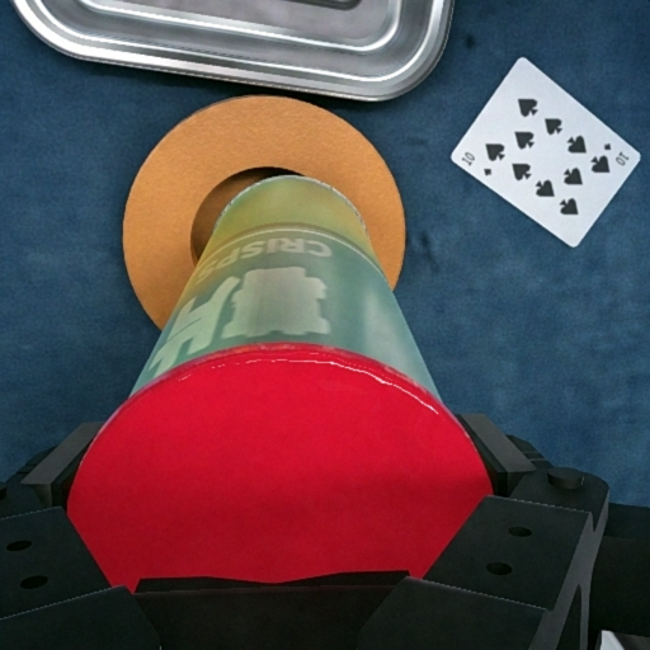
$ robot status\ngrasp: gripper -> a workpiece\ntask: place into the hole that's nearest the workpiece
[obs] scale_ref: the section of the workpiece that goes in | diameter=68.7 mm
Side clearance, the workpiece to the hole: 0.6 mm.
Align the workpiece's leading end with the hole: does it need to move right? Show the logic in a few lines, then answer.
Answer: Leading end at [290, 256], hole at [268, 244]
Gap along the axis ≈ 22.6 mm
Pushed straight in, it lands at [285, 244]
Its miss has a component of 17.3 px right
Scale that way ≈ 2.19 px/mm
Offset = 17.3 / 2.19 = 7.9 mm
Final answer: no

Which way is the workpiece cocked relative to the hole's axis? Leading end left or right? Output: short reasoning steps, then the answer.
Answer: Leading end at [290, 256]
50 mm back along its center line: [289, 290]
If it were straight, that would be at [304, 290]
The difference has a component of 14.4 px left
At about 2.75 px/mm, that's 14.4 / 2.75 = 5.2 mm
Its rear end leans asin(5.2 / 50) = 6° that way, so its leading end points right
Final answer: right
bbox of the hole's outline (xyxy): [190, 166, 343, 317]
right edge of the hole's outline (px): [344, 242]
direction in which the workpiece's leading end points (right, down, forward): [-0.04, -0.33, 0.94]
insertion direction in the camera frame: [-0.14, -0.34, 0.93]
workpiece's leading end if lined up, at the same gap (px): [272, 256]
